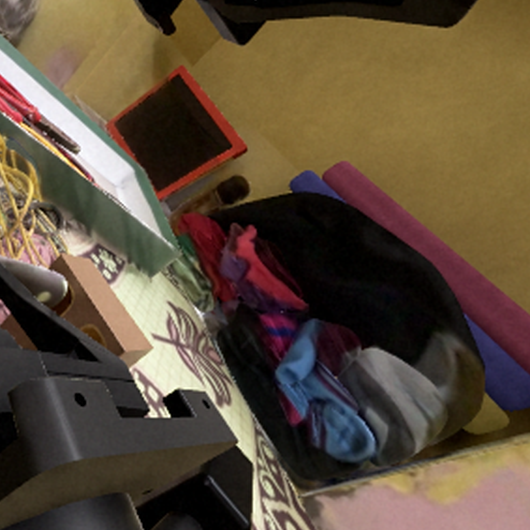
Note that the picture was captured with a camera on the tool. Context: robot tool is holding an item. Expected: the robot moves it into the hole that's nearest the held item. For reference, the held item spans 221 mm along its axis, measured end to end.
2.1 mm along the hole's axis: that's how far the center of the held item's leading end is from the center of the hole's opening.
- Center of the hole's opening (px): [57, 298]
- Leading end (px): [55, 291]
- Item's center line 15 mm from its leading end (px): [35, 286]
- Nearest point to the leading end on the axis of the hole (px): [54, 298]
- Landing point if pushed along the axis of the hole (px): [58, 291]
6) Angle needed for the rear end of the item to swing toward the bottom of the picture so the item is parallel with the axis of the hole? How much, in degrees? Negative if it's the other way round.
5
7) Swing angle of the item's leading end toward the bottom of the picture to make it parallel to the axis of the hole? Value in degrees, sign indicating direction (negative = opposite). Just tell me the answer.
-5
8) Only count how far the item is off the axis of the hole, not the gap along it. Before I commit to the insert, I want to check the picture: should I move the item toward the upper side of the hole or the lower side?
Move it toward the lower side in the picture.
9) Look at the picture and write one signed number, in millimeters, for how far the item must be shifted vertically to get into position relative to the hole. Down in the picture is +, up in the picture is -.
+4.1 mm
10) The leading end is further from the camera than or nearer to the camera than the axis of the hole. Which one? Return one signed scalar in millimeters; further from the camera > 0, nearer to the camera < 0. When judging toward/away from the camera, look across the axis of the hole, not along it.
-0.5
